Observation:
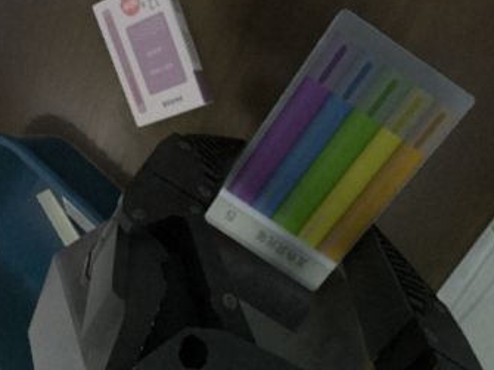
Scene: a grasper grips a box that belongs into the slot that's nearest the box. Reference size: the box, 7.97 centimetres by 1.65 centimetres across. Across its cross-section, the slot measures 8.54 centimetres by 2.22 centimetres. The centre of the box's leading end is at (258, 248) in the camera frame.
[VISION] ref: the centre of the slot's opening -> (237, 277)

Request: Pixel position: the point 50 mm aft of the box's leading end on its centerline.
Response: (307, 184)
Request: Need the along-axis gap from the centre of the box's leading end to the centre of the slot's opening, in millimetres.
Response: 6 mm
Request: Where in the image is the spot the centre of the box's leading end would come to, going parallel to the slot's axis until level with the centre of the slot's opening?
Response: (254, 255)
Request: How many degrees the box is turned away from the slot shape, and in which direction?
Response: 7° counterclockwise
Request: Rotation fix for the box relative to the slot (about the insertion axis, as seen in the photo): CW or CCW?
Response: CW
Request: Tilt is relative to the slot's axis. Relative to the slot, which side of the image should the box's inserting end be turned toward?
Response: Right
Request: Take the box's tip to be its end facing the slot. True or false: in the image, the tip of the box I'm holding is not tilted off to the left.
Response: False
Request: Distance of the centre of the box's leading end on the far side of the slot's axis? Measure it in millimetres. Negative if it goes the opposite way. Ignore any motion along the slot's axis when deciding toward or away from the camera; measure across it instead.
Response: 23
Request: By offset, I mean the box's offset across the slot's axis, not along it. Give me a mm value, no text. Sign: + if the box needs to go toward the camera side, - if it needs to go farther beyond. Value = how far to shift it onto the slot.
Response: 23
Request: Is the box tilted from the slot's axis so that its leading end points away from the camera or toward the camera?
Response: Toward
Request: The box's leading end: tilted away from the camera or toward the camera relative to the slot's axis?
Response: Toward
